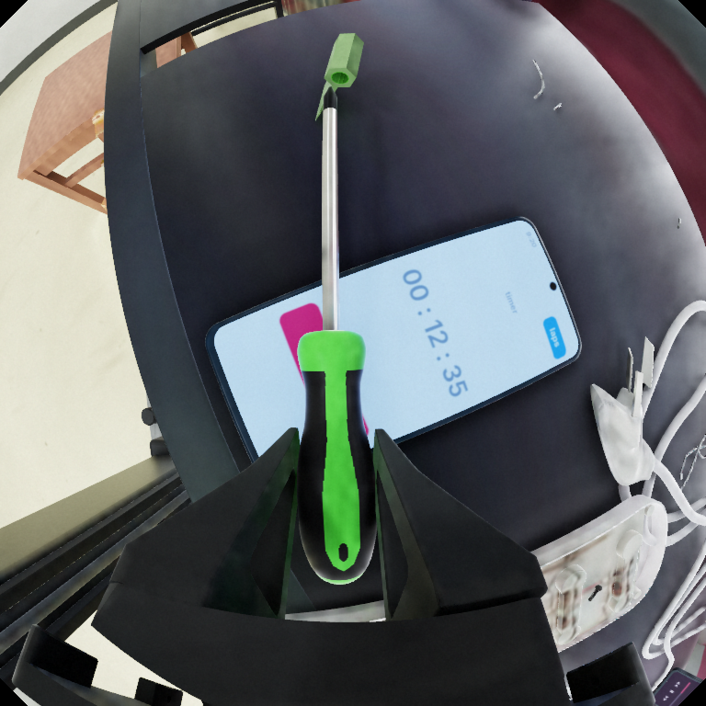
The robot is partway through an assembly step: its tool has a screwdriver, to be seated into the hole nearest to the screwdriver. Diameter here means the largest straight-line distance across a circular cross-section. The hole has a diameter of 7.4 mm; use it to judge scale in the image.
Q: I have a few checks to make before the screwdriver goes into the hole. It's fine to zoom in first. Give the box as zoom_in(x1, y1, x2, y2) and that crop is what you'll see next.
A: zoom_in(280, 40, 380, 140)
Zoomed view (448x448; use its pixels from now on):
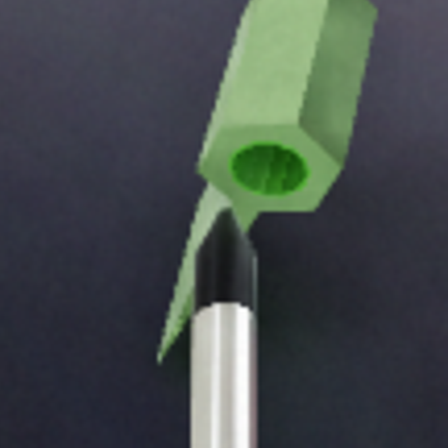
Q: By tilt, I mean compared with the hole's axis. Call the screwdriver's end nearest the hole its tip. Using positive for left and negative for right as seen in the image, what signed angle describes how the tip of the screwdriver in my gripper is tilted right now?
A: 8.4°
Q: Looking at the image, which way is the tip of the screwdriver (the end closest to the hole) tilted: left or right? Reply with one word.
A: left
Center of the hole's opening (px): (269,169)
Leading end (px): (226,212)
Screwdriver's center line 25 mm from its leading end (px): (223,393)
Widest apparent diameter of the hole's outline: 74 px
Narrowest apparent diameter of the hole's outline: 50 px
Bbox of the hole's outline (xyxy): [232, 144, 306, 194]
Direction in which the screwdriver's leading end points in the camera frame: [-0.02, -1.00, 0.01]
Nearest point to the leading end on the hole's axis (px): (257,215)
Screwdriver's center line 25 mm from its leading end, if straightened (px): (181,391)
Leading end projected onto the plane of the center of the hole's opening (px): (238,166)
